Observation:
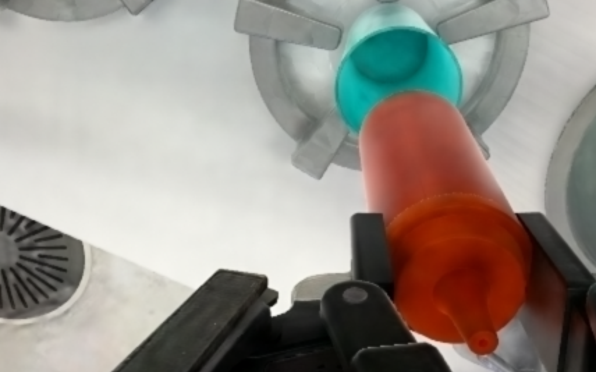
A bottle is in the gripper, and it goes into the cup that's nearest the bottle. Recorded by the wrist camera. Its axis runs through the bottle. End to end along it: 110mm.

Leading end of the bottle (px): [412, 138]
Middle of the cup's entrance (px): [398, 89]
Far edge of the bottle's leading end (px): [422, 184]
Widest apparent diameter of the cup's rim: 123 px
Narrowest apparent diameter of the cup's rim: 114 px
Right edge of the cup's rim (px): [459, 74]
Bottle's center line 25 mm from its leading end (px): [418, 172]
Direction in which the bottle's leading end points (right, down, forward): [0.06, -0.45, 0.89]
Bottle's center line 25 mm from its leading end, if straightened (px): [419, 169]
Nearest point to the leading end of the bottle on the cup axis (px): [407, 129]
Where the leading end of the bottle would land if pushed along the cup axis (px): [402, 98]
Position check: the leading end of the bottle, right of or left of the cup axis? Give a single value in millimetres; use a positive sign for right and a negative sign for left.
1
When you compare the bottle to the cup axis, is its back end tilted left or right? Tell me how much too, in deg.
1° left
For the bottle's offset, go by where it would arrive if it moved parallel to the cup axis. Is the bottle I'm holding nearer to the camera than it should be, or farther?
It's farther than it should be.
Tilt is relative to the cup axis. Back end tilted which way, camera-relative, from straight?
Away from the camera.
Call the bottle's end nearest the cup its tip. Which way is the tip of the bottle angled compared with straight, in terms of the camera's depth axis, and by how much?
Toward the camera, 2°
